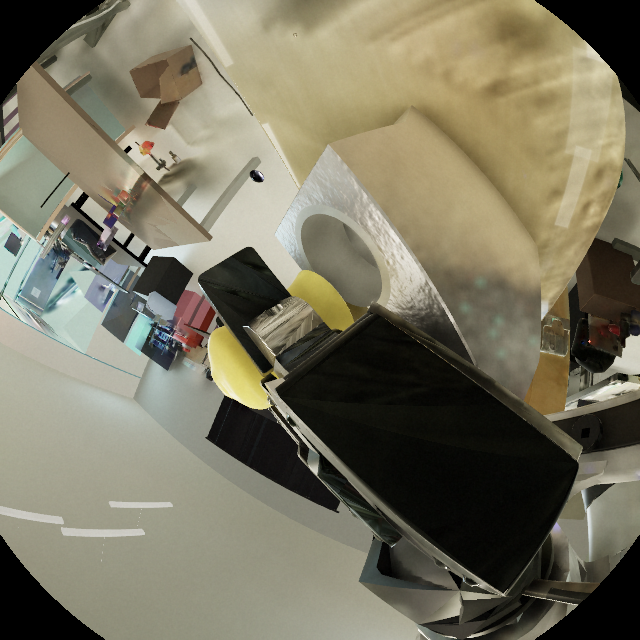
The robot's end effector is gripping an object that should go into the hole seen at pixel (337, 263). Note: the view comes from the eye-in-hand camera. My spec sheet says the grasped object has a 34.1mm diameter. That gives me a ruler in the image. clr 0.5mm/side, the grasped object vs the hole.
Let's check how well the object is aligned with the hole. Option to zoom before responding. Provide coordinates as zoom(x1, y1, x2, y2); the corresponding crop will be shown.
zoom(210, 160, 520, 470)
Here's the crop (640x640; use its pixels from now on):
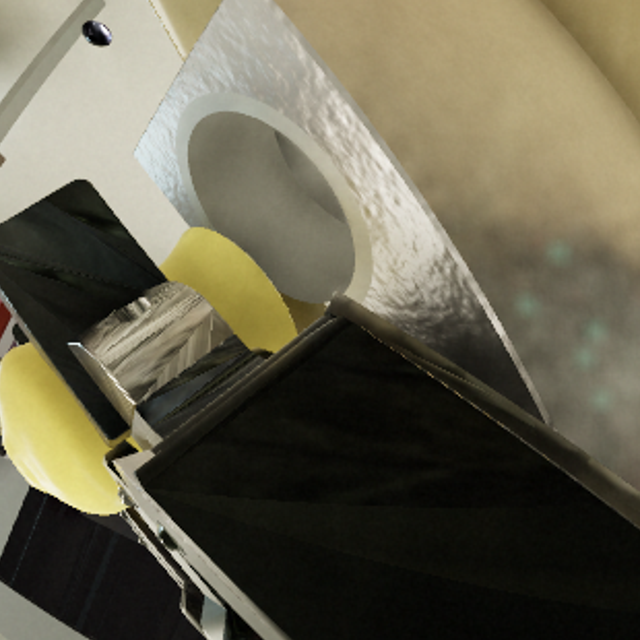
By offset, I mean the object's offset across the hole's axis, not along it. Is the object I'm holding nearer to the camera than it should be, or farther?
It's farther than it should be.
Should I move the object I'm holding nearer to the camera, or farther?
I should move it nearer.
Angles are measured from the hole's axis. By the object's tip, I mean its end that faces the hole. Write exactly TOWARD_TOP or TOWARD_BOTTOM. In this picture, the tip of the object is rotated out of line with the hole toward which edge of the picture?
TOWARD_BOTTOM
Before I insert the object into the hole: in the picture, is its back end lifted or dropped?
Lifted
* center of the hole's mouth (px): [263, 212]
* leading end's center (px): [237, 305]
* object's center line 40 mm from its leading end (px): [61, 434]
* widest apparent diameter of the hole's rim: 225 px
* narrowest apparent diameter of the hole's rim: 119 px
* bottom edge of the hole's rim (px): [334, 299]
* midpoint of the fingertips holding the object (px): [41, 267]
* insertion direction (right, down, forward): [0.71, -0.62, 0.35]
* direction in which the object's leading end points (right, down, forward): [0.75, -0.55, 0.37]
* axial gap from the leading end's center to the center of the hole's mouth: 4.4 mm
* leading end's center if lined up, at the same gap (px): [244, 227]
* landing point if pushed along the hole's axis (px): [253, 291]
